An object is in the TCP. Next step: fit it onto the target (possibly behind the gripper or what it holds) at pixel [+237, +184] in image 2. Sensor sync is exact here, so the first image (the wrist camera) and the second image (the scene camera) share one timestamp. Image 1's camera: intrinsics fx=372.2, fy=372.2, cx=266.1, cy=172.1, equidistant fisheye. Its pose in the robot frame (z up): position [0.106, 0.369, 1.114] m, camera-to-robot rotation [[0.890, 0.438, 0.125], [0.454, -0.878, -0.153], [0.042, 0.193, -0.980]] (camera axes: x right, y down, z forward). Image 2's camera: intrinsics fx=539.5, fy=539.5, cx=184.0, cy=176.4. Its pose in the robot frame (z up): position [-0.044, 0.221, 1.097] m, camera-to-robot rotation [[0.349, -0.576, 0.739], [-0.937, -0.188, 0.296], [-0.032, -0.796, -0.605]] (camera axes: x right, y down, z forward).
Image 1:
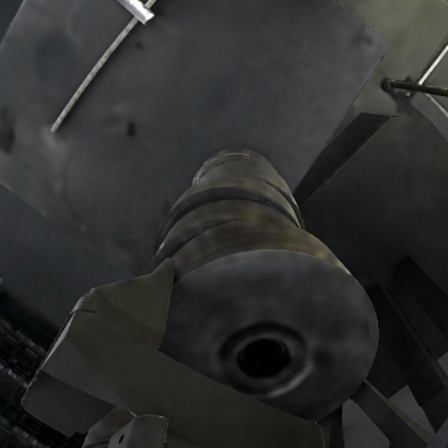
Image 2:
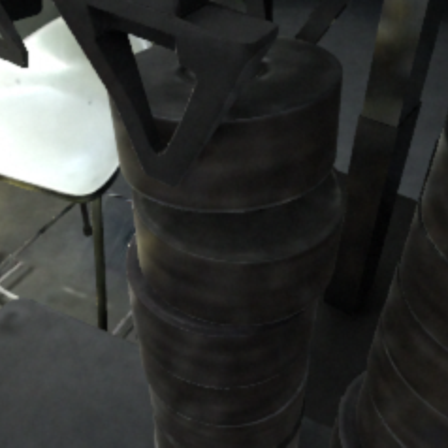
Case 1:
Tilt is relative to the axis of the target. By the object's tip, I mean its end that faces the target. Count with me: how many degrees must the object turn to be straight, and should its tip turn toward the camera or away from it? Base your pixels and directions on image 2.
5 degrees, away from the camera.
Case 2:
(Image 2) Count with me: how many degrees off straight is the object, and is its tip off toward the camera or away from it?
5 degrees, toward the camera.
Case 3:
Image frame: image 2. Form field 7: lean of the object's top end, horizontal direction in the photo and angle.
Left, 3°
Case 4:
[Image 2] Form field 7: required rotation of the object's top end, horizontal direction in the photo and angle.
Right, 3°
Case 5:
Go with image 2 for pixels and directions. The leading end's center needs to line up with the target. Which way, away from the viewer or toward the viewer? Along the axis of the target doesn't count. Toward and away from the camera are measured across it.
toward
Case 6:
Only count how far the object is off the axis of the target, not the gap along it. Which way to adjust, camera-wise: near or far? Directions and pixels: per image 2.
Near.
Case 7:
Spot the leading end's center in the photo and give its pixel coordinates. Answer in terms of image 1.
(253, 312)
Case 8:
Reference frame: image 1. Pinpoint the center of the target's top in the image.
(232, 307)
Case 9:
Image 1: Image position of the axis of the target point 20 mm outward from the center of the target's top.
(231, 329)
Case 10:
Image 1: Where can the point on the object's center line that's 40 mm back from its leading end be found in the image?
(264, 361)
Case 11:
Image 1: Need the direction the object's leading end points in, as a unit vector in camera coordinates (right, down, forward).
[-0.14, -0.15, 0.98]
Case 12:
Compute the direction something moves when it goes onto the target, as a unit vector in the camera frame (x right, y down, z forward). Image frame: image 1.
[-0.04, -0.19, 0.98]
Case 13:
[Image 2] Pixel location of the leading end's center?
(225, 151)
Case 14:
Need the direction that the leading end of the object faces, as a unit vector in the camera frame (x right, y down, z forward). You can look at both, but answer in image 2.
[0.08, 0.85, 0.53]
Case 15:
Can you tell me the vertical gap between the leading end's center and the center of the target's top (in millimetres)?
11.0 mm
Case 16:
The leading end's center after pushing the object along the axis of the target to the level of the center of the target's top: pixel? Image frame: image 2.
(225, 171)
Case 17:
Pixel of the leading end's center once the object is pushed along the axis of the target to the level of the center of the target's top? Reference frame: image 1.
(253, 301)
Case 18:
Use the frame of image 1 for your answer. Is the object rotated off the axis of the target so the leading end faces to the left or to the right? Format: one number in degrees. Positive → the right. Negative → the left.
-6
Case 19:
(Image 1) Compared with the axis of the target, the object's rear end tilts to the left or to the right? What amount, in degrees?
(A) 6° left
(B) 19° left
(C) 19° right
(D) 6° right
D
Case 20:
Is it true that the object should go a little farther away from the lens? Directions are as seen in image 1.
Yes
